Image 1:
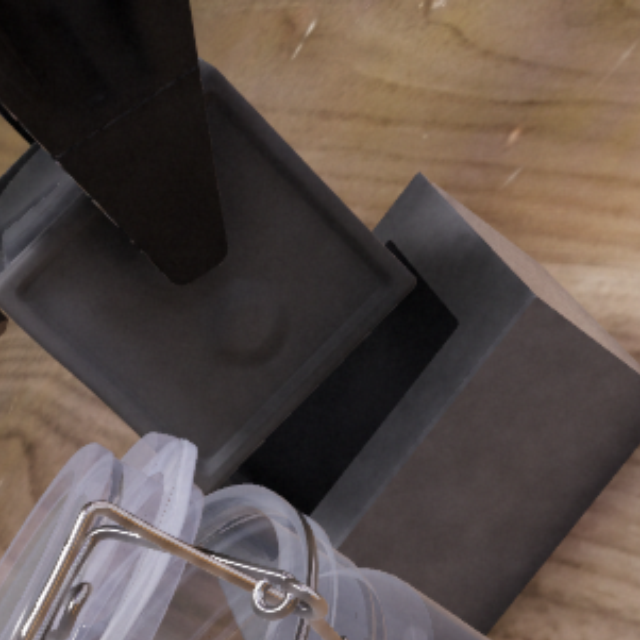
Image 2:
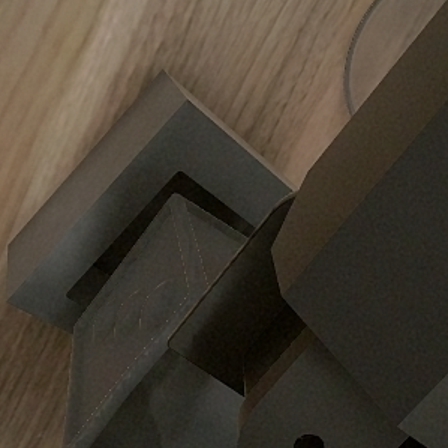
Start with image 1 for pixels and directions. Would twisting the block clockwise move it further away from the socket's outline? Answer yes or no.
No
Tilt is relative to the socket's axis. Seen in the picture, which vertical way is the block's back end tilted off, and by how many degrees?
Up, 9°
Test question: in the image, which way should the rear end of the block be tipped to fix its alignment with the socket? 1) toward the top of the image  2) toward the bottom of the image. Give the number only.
2
